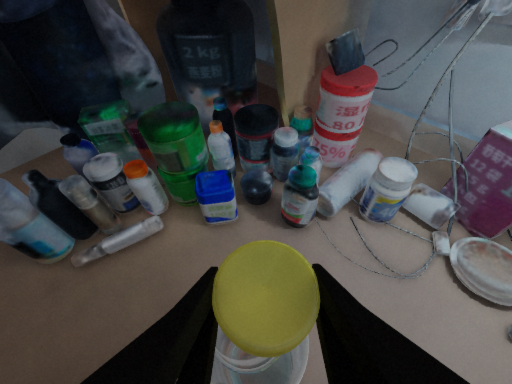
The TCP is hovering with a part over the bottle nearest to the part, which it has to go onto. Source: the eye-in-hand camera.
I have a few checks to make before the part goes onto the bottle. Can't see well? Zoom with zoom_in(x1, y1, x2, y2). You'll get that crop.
zoom_in(130, 154, 360, 384)
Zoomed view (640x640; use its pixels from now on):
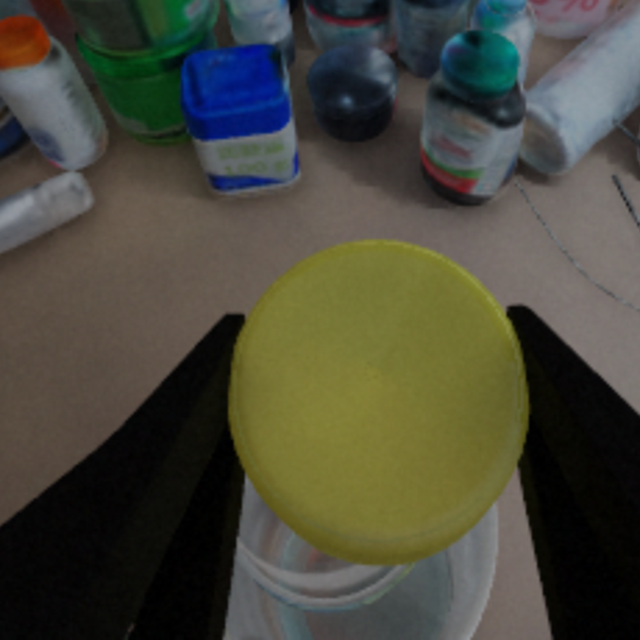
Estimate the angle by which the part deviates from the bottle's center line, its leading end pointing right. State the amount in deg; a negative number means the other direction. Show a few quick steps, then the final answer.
Leading end at (378, 406)
10 mm back along its center line: (377, 388)
If it were straight, that would be at (376, 385)
The difference has a component of 0.4 px right
At about 6.88 px/mm, that's 0.4 / 6.88 = 0.1 mm
Its tail end leans asin(0.1 / 10) = 1° that way, so its leading end points left
So: -1
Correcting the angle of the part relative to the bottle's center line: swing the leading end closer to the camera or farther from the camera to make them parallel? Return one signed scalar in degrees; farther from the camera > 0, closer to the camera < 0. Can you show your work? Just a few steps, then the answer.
Leading end at (378, 406)
10 mm back along its center line: (377, 388)
If it were straight, that would be at (376, 385)
The difference has a component of 3.4 px closer to the camera
At about 7.1 px/mm, that's 3.4 / 7.1 = 0.5 mm
Its tail end leans asin(0.5 / 10) = 3° that way, so its leading end points farther from the camera
So: -3
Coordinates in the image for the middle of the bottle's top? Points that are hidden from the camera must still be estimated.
(316, 438)
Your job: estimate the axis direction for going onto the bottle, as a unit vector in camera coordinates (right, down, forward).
[0.06, 0.65, 0.76]
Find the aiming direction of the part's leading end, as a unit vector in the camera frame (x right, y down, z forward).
[0.04, 0.61, 0.79]
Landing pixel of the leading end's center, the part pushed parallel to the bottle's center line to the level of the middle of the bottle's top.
(379, 420)
